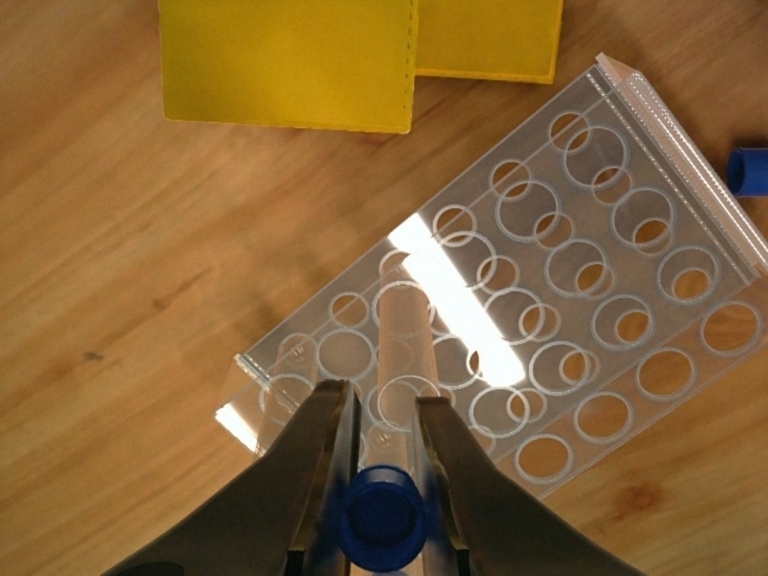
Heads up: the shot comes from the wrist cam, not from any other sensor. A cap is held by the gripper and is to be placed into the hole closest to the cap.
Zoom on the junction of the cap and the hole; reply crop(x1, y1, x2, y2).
crop(190, 236, 530, 576)
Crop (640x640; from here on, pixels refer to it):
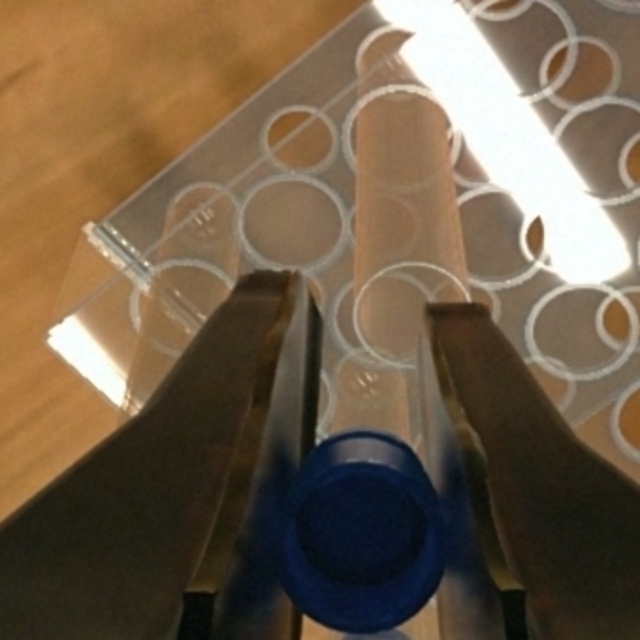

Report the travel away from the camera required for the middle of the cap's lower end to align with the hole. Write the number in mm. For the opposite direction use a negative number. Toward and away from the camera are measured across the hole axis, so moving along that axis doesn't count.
-0.1

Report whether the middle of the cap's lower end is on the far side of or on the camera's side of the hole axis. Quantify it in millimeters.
far side, 0.1 mm

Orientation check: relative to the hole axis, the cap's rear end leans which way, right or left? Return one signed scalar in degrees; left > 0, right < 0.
0

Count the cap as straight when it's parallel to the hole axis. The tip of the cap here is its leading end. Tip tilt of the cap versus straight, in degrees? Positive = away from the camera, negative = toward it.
+21°

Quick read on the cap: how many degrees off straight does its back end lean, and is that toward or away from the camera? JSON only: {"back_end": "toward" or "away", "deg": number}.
{"back_end": "toward", "deg": 21}

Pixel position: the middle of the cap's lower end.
(363, 487)

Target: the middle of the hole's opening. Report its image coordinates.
(412, 315)

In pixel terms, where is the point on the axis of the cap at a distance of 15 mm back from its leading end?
(360, 542)

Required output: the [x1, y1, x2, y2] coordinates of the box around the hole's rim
[356, 265, 468, 363]

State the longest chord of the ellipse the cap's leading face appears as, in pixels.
131 px

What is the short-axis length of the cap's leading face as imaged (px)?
128 px

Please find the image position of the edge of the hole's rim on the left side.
(356, 316)

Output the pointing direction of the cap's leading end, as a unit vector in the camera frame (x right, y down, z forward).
[0.01, -0.03, 1.00]

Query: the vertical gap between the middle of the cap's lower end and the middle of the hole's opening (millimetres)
28.3 mm

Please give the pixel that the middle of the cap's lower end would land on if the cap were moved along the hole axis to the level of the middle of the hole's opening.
(364, 317)

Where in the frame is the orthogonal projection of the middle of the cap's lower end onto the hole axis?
(420, 485)
